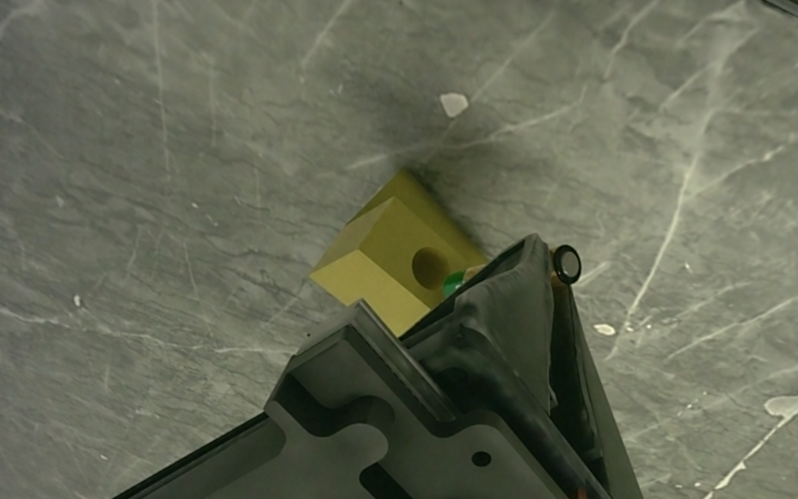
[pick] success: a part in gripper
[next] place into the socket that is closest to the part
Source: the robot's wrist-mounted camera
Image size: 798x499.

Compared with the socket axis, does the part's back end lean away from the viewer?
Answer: Yes
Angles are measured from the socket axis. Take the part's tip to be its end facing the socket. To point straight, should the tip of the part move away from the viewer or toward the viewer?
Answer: away
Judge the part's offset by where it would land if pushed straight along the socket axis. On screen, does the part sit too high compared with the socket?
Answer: No
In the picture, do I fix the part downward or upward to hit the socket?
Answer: Fix it upward in the picture.
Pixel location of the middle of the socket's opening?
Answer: [431, 268]
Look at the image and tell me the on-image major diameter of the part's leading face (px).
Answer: 35 px
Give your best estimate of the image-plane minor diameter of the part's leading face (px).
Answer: 26 px
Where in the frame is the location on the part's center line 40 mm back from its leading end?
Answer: [557, 266]
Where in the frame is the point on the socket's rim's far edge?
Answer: [448, 262]
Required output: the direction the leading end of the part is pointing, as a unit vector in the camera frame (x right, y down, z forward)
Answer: [-0.74, 0.12, 0.66]
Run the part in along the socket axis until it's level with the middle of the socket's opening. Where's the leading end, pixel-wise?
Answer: [439, 295]
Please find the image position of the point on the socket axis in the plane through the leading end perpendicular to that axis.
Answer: [445, 262]
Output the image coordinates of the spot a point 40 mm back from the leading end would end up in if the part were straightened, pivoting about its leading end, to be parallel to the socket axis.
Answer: [541, 259]
